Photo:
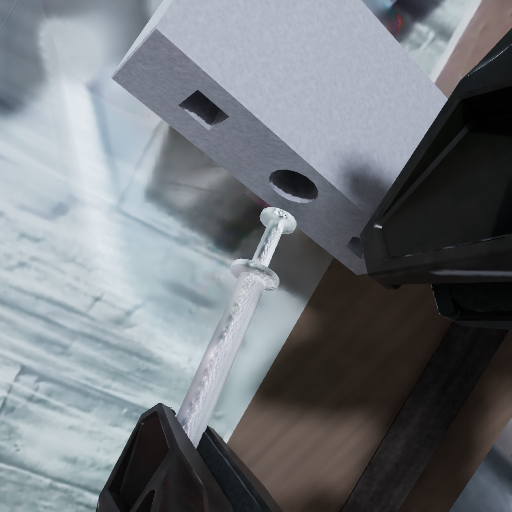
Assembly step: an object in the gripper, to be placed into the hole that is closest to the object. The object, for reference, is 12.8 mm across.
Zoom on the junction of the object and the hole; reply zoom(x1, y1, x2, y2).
zoom(160, 90, 400, 330)
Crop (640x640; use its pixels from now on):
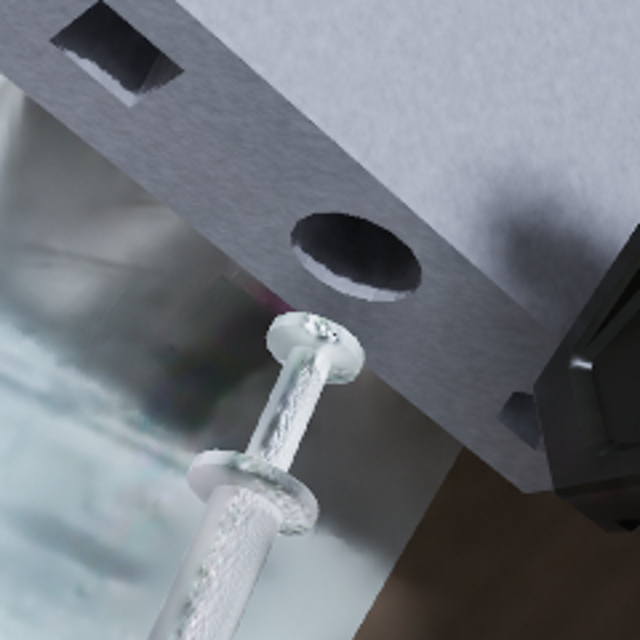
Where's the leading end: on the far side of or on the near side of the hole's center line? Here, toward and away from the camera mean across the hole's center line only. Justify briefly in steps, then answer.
Leading end at [317, 343], hole at [355, 258]
Gap along the axis ≈ 8.4 mm
Pushed straight in, it lands at [346, 276]
Its miss has a component of 21.0 px to the far side
Scale that way ≈ 5.32 px/mm
Offset = 21.0 / 5.32 = 3.9 mm
So: far side
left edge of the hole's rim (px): [291, 230]
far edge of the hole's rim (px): [341, 291]
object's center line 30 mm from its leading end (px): [204, 605]
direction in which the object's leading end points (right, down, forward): [0.36, -0.83, 0.43]
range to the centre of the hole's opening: 14.6 cm
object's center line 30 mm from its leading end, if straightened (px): [202, 605]
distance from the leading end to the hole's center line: 3.9 mm
